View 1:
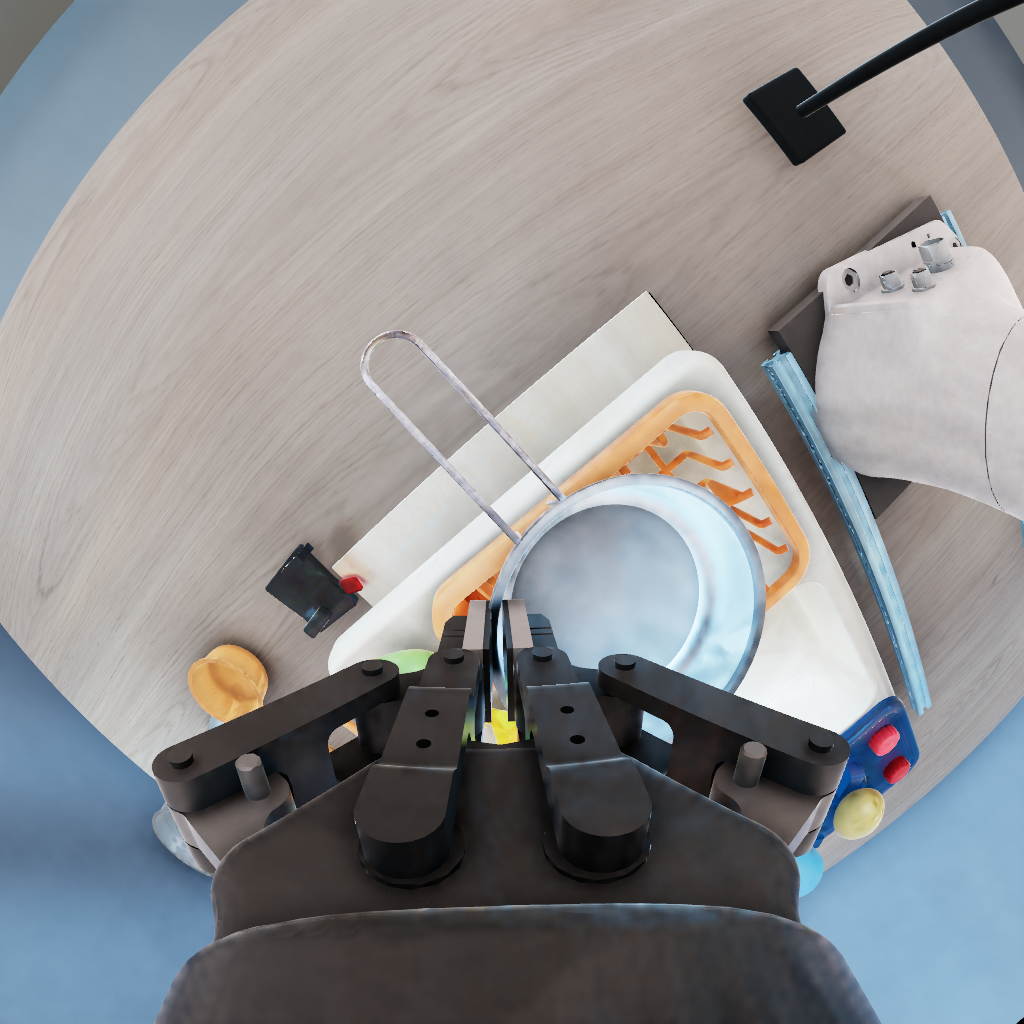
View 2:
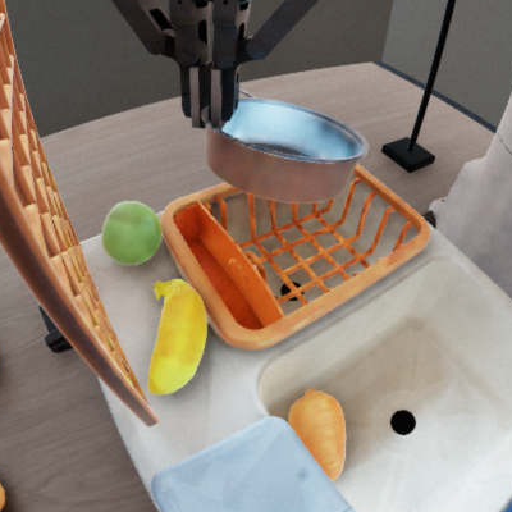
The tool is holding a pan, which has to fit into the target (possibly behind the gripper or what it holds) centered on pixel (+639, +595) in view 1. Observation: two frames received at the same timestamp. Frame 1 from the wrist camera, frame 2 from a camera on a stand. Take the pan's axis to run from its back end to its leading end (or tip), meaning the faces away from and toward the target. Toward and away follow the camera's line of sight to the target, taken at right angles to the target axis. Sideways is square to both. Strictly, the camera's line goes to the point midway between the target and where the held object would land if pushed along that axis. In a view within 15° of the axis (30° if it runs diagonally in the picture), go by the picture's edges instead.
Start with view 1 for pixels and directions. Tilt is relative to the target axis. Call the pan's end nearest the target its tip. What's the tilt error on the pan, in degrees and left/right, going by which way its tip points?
12° left
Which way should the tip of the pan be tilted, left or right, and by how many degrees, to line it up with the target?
Right, 12 degrees
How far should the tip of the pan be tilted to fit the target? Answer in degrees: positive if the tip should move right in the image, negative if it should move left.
+12°
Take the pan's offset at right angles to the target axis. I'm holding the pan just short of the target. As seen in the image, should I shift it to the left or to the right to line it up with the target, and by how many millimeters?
To the right, 12 mm
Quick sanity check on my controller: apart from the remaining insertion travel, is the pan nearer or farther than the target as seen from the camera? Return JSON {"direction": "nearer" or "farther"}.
{"direction": "nearer"}
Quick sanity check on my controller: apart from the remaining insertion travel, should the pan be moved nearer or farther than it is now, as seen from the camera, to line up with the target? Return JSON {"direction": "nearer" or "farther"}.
{"direction": "farther"}
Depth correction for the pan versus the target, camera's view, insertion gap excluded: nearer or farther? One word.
farther
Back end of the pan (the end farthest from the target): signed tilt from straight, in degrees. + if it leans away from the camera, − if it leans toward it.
-8°
